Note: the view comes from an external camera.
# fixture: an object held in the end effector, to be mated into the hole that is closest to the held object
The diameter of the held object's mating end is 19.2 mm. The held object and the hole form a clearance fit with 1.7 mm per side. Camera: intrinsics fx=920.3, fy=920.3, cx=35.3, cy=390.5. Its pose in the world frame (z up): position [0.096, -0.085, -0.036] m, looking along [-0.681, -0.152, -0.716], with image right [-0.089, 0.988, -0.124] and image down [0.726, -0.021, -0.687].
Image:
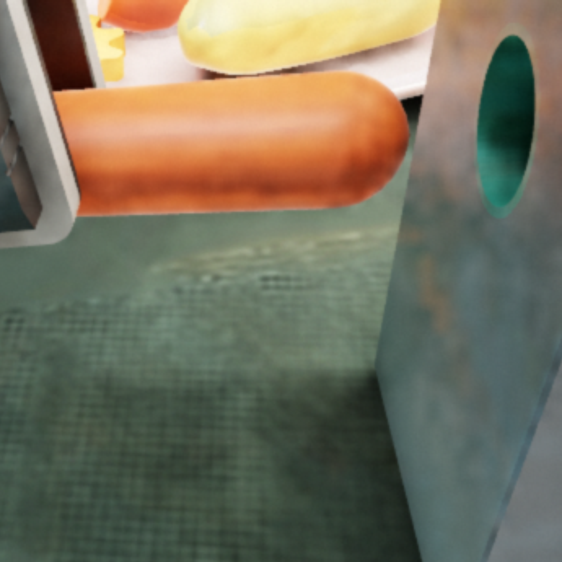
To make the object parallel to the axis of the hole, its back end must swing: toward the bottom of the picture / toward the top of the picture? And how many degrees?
down, 1°
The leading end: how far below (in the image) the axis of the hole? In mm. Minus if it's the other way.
1.1
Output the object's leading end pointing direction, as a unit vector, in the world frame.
[0.14, 0.99, 0.08]
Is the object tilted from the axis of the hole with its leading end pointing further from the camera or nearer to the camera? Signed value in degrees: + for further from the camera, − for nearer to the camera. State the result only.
-9
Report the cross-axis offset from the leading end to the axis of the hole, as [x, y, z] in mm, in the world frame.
[0.4, 0.0, 1.6]
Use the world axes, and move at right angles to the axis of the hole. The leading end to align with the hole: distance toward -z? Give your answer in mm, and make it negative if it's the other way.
-1.6
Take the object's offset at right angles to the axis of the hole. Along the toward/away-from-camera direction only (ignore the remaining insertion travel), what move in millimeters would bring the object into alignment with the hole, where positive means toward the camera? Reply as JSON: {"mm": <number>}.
{"mm": 1.2}
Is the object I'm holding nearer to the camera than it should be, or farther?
It's farther than it should be.
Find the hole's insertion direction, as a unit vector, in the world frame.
[0.00, 1.00, 0.00]
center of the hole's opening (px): (503, 123)
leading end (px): (409, 137)
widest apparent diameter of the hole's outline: 172 px
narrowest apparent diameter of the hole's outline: 56 px
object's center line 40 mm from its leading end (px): (128, 151)
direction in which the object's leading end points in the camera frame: [0.95, 0.03, -0.30]
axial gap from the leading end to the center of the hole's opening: 11.9 mm
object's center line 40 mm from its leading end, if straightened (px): (122, 154)
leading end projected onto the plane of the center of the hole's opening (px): (500, 131)
